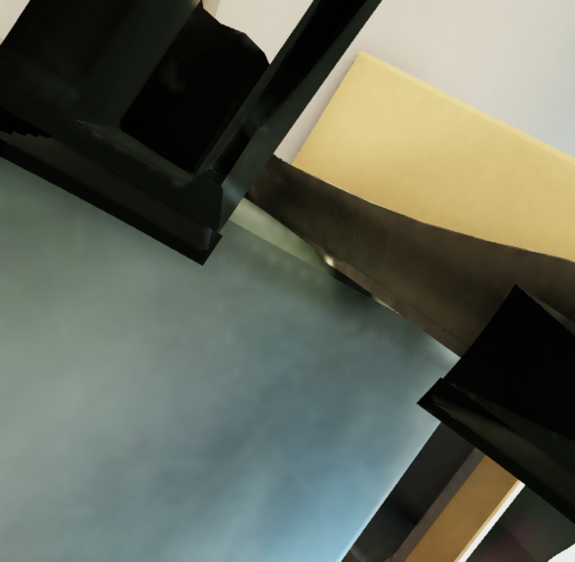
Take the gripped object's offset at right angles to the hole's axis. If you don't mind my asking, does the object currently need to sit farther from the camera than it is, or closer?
closer

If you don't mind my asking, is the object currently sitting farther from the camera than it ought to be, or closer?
farther

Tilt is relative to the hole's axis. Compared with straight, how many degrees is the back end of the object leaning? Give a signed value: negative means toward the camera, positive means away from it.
+8°

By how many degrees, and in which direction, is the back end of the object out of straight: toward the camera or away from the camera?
8°, away from the camera

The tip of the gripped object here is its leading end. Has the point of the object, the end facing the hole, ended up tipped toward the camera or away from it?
Toward the camera

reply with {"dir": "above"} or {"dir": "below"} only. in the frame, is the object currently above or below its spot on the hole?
{"dir": "below"}

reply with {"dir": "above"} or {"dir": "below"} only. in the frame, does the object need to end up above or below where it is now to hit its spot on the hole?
{"dir": "above"}

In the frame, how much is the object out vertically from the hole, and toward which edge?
2 mm, toward the bottom edge

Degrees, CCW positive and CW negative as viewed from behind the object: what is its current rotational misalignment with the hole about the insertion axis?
2°

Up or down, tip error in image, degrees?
Down 17°

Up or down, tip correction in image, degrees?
Up 17°

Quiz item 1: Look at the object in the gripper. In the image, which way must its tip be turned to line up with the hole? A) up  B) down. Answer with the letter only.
A
